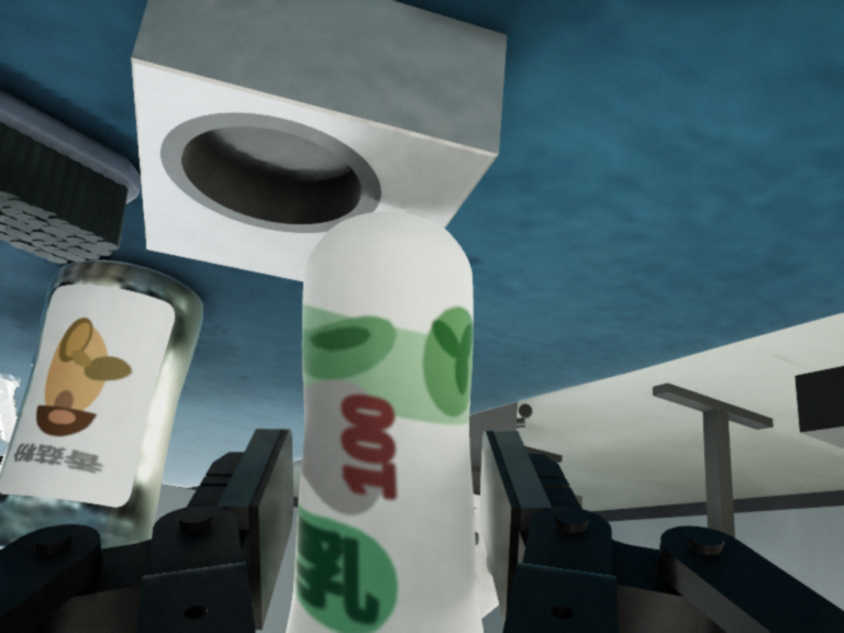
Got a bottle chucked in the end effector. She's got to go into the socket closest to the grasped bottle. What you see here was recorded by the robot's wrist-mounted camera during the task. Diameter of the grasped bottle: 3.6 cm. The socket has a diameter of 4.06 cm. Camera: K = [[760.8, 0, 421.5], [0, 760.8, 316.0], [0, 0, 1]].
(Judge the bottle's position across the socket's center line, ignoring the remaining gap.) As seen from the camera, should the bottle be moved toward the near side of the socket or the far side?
far

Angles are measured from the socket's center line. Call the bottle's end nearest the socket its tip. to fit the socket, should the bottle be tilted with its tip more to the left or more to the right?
right

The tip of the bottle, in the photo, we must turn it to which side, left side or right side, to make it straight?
right

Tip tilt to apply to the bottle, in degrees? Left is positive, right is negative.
-5.9°

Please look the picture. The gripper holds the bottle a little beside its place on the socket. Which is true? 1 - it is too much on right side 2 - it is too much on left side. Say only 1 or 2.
1

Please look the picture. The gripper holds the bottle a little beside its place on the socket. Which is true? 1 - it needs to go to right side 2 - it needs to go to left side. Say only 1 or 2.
2

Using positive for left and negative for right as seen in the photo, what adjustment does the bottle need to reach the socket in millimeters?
+27.2 mm
